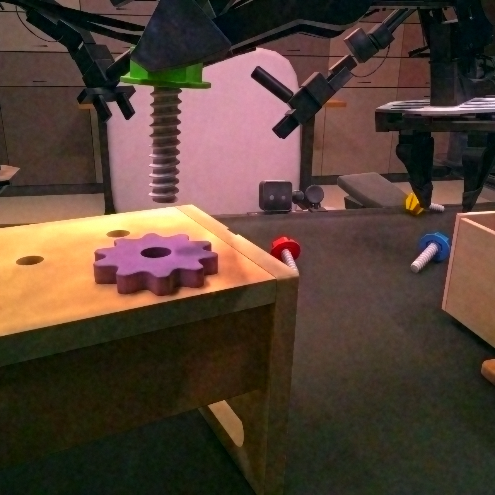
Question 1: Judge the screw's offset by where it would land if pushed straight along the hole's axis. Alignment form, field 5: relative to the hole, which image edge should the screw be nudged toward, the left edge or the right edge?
Left edge
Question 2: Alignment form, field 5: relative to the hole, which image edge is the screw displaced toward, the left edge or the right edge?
Right edge
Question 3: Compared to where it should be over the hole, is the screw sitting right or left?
right
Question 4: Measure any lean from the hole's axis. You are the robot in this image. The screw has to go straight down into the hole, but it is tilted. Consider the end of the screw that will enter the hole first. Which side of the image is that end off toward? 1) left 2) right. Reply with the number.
1
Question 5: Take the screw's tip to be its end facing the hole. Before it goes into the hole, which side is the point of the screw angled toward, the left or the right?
It's angled toward the left.
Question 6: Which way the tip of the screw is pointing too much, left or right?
It points too much to the left.
